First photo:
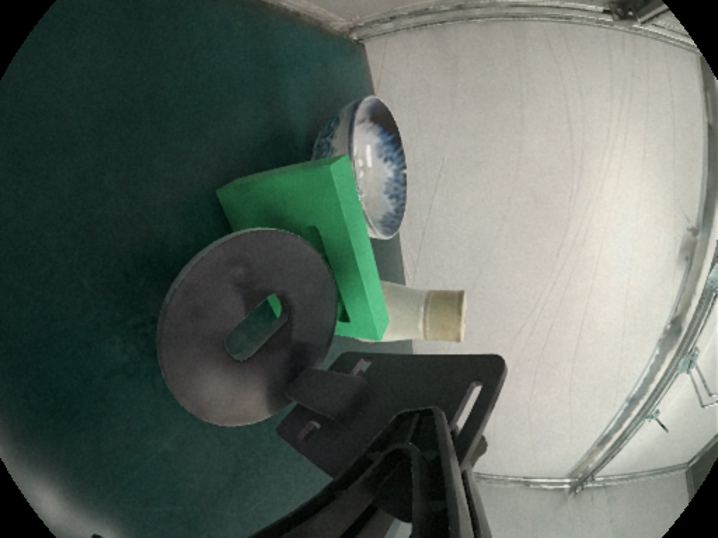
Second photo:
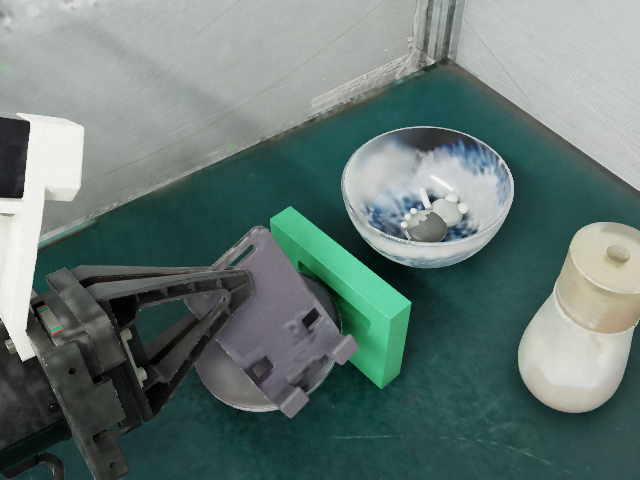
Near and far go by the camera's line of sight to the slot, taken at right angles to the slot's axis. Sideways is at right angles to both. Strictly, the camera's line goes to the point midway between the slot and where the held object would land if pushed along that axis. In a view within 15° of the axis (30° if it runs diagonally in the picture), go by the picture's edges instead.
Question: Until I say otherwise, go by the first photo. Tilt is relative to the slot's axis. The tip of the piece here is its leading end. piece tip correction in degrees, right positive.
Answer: -9
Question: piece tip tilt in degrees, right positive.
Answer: 9
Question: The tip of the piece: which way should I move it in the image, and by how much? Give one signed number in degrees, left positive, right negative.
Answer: 9°
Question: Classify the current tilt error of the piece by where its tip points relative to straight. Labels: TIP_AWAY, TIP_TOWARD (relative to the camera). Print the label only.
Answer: TIP_TOWARD
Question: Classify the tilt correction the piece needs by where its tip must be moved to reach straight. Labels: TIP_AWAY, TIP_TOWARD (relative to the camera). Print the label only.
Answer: TIP_AWAY
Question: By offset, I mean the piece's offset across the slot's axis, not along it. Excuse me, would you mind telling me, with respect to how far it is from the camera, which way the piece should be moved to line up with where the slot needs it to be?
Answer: Farther from the camera
